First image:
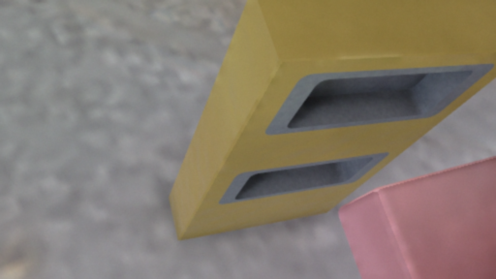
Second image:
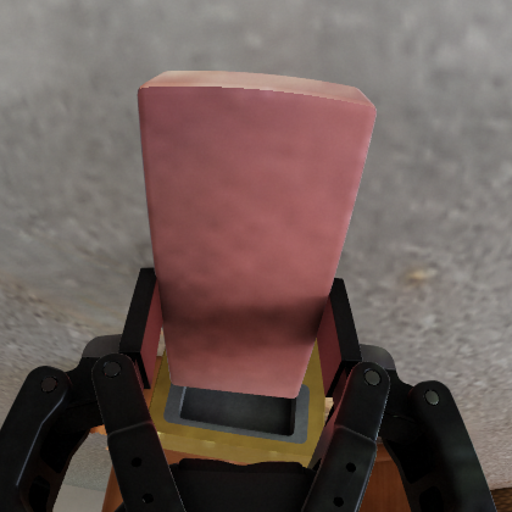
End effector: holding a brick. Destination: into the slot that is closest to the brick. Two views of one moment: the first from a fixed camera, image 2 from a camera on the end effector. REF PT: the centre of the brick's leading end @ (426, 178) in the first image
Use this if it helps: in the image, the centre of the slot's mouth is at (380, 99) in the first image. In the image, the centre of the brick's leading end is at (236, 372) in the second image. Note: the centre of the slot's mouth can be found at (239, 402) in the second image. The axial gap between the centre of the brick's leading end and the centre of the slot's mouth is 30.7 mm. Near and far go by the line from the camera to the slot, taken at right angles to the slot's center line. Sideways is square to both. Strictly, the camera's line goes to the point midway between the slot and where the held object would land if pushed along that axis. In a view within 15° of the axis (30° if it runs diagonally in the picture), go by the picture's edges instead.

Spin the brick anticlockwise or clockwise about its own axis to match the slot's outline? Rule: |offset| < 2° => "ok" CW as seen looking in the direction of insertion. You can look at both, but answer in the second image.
ok
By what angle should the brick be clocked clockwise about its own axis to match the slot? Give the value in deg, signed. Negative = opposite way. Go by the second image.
1
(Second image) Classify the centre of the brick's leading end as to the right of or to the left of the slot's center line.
left
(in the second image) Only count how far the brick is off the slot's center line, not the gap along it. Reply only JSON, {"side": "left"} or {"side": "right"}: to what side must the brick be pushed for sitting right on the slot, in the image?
{"side": "right"}
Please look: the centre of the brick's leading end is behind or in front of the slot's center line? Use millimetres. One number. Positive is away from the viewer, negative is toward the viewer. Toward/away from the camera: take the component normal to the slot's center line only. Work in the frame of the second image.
0.9
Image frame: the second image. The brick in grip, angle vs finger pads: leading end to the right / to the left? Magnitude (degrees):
0°
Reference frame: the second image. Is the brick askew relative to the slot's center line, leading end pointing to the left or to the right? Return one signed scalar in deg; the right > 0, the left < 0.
5
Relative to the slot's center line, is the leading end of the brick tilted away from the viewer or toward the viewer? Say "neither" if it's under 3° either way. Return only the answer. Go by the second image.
toward
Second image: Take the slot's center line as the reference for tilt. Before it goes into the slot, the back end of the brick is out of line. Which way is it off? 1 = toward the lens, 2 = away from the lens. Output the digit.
2
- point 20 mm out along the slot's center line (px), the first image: (403, 149)
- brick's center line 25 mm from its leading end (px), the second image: (238, 337)
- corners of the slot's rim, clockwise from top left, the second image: (187, 370), (297, 388), (293, 436), (176, 417)
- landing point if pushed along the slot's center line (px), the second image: (230, 399)
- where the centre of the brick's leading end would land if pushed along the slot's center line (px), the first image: (390, 100)
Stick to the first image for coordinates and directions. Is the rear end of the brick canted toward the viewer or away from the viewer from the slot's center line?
away
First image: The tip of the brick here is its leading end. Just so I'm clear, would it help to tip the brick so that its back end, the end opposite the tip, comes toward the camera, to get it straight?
Yes
